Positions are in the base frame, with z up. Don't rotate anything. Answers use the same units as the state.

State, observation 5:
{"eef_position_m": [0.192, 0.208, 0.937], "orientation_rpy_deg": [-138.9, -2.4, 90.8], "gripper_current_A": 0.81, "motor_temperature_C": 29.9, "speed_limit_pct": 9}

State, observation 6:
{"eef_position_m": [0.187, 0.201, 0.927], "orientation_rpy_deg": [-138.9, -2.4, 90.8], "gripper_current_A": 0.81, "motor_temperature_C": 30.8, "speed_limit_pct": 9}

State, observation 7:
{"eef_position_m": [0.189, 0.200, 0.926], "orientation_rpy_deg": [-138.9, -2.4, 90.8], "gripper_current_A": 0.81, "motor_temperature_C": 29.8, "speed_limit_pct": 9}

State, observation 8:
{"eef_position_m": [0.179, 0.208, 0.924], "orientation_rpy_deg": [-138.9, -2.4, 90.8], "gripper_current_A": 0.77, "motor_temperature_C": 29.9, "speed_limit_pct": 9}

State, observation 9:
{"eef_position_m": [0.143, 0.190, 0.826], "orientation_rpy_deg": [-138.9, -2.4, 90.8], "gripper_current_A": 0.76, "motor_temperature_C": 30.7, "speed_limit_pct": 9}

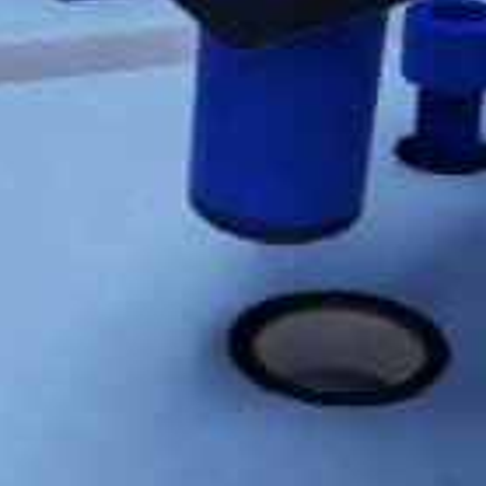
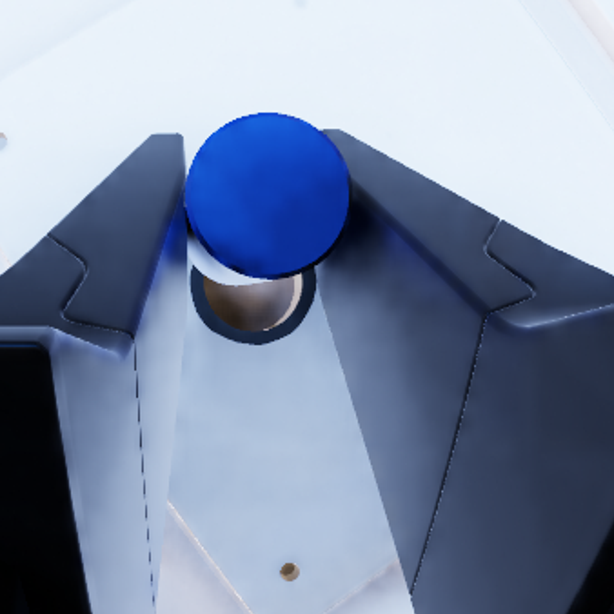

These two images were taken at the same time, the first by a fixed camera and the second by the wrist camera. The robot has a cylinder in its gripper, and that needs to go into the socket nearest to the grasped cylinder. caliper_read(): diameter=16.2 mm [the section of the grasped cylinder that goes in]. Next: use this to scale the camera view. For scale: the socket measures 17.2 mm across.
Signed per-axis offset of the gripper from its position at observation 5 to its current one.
[-0.049, -0.018, -0.111]

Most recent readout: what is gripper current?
0.76 A

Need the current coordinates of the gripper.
[0.143, 0.190, 0.826]

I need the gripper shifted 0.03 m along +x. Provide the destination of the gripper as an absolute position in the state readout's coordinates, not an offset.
[0.173, 0.190, 0.826]
